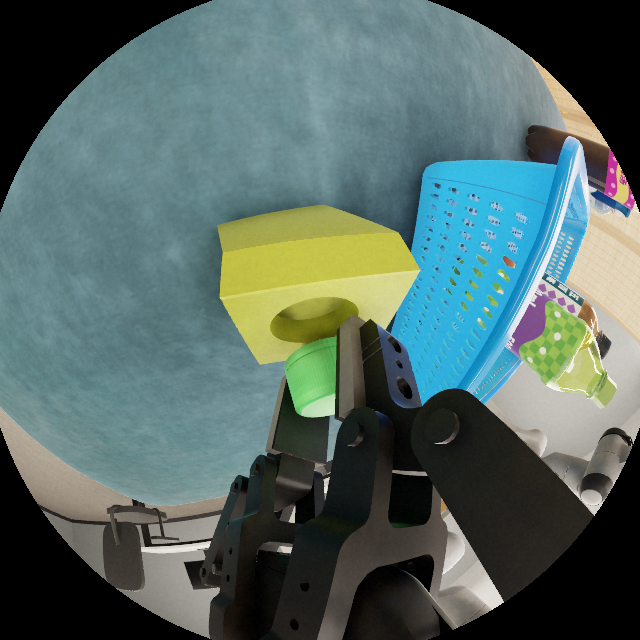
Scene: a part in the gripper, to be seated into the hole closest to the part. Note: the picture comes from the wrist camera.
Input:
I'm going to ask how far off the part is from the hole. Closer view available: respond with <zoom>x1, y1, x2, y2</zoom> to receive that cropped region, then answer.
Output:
<zoom>210, 250, 390, 430</zoom>
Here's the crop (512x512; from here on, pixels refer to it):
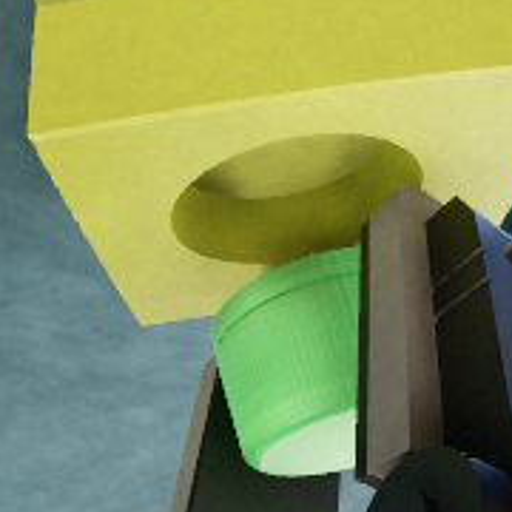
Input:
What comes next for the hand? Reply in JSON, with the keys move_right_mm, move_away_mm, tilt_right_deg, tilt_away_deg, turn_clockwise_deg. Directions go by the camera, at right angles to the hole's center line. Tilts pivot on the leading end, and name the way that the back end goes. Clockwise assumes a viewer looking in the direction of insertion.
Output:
{"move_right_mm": -0.3, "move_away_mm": -11.1, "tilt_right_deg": -4, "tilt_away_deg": 9, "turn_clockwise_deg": 0}
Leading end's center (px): (324, 312)
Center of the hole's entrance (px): (298, 208)
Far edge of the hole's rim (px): (309, 257)
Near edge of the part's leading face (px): (309, 253)
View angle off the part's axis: 63.2 degrees
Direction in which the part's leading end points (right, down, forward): [-0.25, -0.76, 0.59]
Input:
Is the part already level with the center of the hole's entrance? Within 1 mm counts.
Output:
No
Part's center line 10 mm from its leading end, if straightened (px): (340, 383)
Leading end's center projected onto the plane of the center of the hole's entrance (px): (308, 243)
